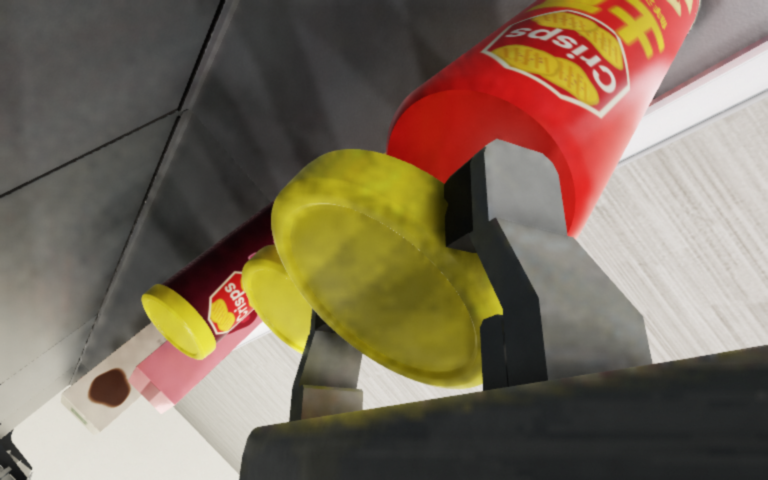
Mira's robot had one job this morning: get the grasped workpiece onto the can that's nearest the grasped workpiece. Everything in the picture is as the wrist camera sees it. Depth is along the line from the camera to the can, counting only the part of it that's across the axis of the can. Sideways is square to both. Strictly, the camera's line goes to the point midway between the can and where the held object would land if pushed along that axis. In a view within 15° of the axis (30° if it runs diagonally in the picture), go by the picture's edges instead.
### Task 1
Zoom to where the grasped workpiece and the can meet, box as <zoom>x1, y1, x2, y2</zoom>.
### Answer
<zoom>170, 0, 630, 460</zoom>
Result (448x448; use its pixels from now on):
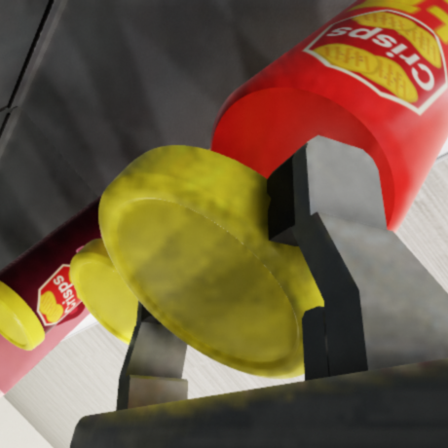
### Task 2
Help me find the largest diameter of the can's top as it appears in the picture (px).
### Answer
204
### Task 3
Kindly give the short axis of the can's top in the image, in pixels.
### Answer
159
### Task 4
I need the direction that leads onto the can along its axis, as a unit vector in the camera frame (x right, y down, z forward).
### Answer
[0.55, -0.56, 0.62]
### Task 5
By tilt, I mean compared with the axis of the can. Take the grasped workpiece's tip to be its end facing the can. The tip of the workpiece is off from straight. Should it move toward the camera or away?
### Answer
away
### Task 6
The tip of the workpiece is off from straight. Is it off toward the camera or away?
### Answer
toward
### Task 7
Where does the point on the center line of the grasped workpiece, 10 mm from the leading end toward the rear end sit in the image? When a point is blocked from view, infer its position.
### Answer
(203, 282)
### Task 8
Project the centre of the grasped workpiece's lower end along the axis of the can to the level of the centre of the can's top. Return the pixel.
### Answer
(280, 194)
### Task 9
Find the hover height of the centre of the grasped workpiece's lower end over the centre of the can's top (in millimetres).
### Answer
34
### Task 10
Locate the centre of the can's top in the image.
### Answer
(293, 183)
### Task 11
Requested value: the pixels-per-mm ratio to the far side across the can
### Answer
2.5
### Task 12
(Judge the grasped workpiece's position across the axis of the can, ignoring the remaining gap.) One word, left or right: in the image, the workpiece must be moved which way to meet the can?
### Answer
right
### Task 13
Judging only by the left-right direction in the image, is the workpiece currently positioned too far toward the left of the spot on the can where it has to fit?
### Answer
Yes
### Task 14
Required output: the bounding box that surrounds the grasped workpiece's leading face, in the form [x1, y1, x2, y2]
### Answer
[123, 144, 348, 349]
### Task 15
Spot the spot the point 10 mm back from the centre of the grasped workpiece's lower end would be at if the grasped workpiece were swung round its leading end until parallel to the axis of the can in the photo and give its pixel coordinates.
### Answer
(203, 280)
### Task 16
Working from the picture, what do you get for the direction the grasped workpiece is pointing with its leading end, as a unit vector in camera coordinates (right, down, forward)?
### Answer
[0.56, -0.61, 0.55]
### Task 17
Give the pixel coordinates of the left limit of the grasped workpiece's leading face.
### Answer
(126, 175)
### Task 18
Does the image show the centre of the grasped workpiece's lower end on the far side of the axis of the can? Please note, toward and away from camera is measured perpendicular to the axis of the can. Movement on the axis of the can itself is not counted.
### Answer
Yes
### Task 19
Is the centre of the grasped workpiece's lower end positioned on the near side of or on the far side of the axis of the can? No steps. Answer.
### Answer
Far side
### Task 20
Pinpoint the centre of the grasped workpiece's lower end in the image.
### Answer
(223, 258)
